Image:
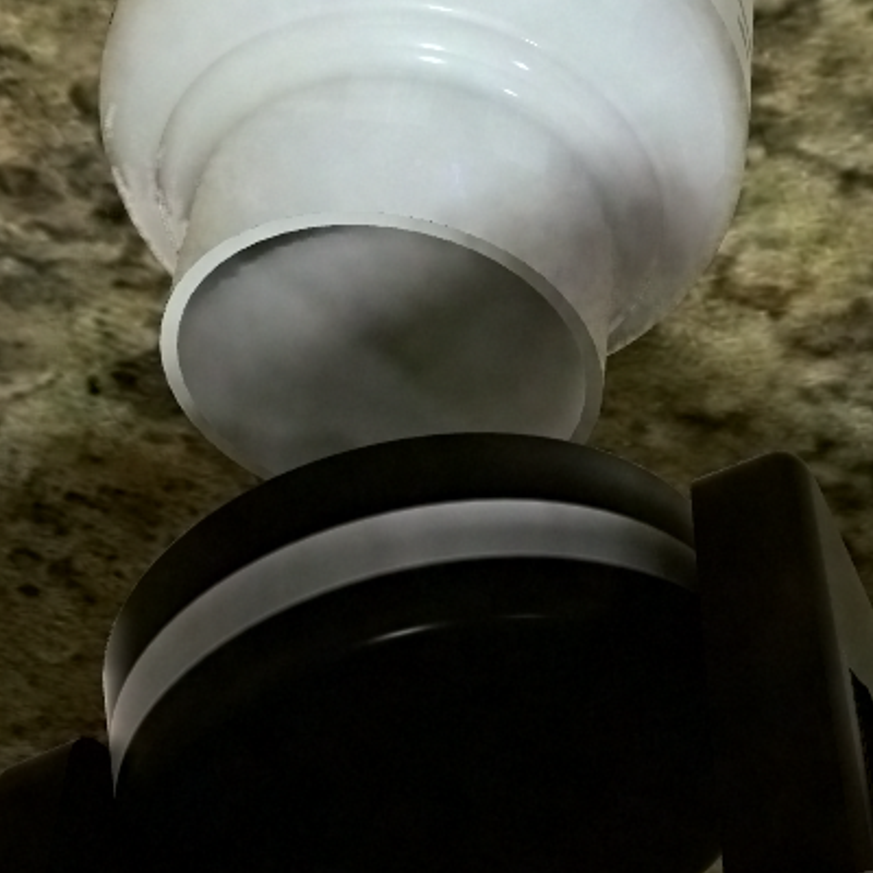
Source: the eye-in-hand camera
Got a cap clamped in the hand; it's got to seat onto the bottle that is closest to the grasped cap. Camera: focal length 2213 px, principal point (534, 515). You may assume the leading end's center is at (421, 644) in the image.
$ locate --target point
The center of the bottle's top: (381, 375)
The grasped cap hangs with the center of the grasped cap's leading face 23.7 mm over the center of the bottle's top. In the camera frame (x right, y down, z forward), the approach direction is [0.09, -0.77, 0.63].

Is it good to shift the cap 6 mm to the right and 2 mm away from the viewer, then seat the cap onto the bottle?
Not yet. That move goes the wrong way. Swing the cap's tail end 16 deg to the left and 4 deg away from the viewer, pivoting on its leading end. Shift the cap 6 mm to the left and 2 mm away from the viewer. Then slide it straight on.

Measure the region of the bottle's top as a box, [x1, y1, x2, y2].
[159, 212, 601, 514]

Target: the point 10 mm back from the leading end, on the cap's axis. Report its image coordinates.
(449, 772)

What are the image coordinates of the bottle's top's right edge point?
(601, 411)

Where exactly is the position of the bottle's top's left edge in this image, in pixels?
(158, 338)

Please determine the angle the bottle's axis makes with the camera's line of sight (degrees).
48 deg

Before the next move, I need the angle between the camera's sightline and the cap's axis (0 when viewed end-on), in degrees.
53 deg

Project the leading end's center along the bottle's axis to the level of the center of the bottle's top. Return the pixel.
(461, 373)

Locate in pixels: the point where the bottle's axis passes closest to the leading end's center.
(333, 645)
